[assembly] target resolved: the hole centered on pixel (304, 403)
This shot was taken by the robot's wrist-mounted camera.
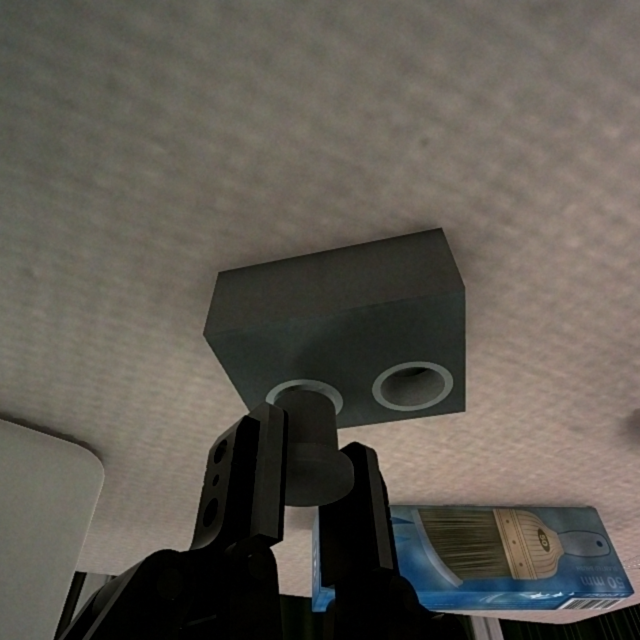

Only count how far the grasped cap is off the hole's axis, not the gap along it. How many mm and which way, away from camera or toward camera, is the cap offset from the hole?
15.5 mm toward the camera.

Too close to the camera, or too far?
Too close.

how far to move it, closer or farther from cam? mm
farther, 15.5 mm
